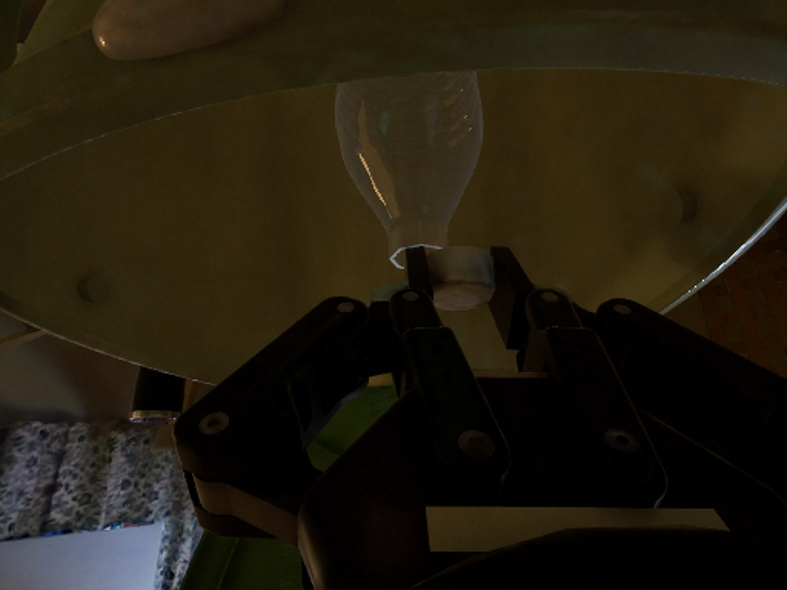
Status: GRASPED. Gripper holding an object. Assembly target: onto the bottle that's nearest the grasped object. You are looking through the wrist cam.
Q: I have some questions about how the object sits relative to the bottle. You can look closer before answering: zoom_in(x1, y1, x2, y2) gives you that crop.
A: zoom_in(320, 140, 580, 400)
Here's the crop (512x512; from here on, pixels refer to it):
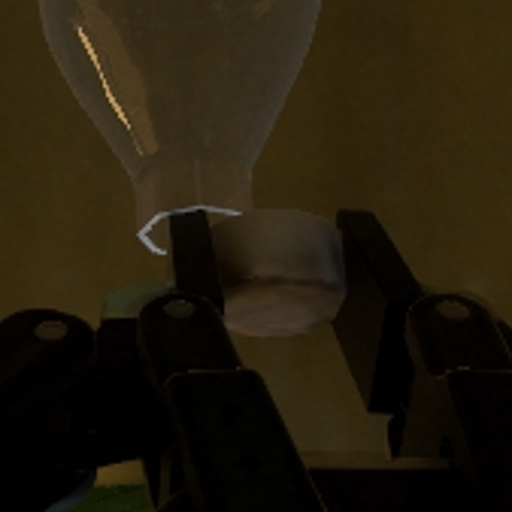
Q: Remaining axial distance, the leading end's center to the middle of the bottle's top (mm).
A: 3.7 mm
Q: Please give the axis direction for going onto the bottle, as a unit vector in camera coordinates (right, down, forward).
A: [-0.04, -0.93, 0.36]
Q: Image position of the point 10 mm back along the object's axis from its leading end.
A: (271, 290)
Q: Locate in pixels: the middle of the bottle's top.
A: (195, 233)
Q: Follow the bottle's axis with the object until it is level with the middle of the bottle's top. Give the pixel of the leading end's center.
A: (266, 226)
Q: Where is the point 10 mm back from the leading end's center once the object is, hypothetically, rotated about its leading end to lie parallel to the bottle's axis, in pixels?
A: (273, 291)
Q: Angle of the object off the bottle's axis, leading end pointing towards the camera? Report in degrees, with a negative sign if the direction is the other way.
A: -4
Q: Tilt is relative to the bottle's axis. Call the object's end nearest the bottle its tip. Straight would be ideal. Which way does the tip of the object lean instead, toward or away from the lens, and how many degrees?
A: Away from the lens, 4°
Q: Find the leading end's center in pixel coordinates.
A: (268, 243)
